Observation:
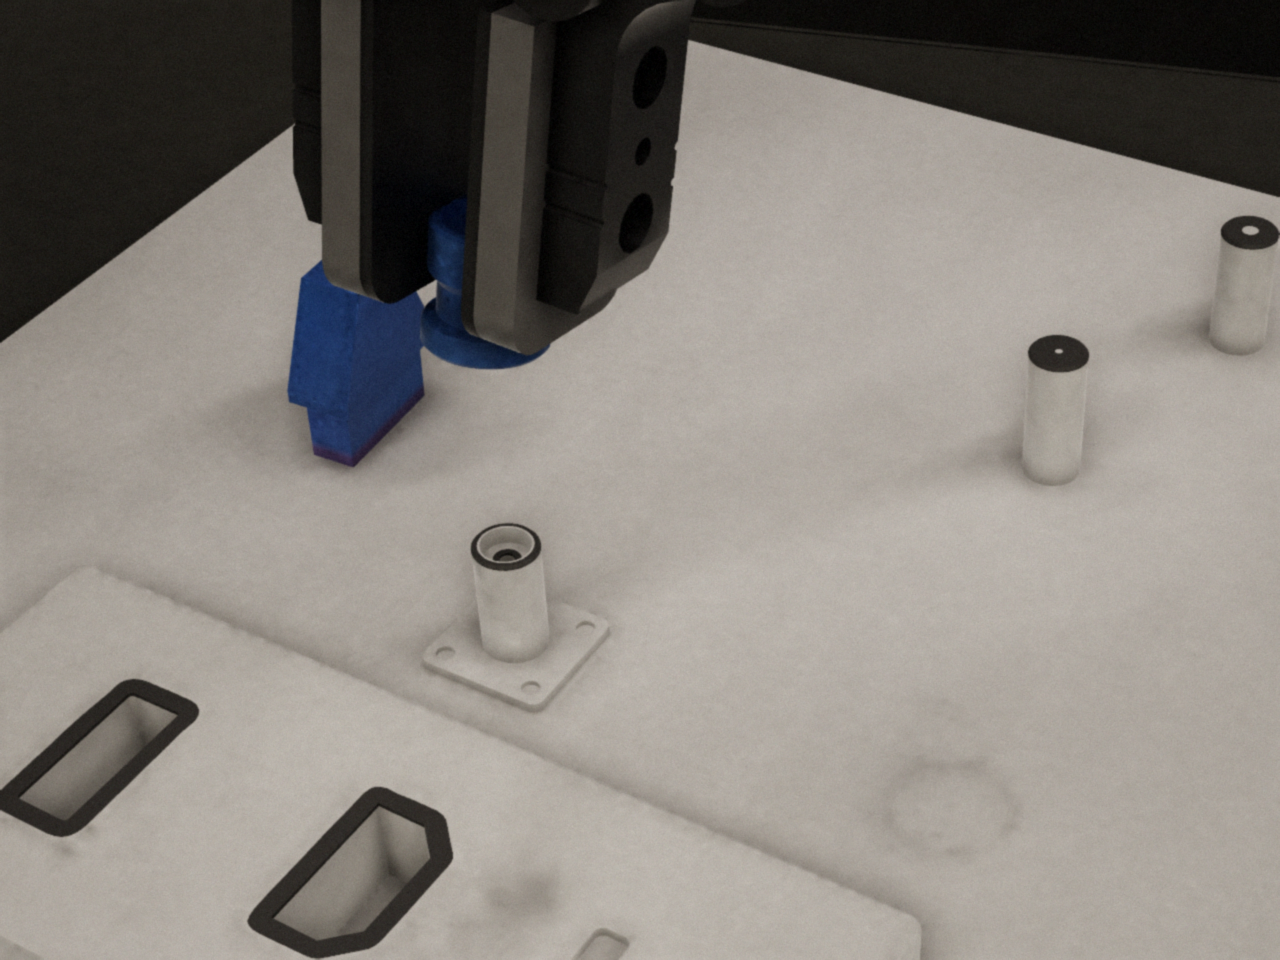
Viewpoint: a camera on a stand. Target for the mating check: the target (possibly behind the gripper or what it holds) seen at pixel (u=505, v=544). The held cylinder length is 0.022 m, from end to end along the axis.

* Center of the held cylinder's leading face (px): (485, 342)
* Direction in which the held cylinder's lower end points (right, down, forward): [-0.07, 0.86, 0.51]
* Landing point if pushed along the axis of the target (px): (505, 544)
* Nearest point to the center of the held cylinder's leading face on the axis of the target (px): (485, 341)
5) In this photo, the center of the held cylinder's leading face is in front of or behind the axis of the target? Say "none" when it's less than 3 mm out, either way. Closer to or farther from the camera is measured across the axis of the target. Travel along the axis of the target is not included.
none
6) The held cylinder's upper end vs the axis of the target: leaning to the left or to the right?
Right
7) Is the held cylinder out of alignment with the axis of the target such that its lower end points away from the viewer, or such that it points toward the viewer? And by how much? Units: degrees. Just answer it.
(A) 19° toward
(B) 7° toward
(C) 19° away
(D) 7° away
B
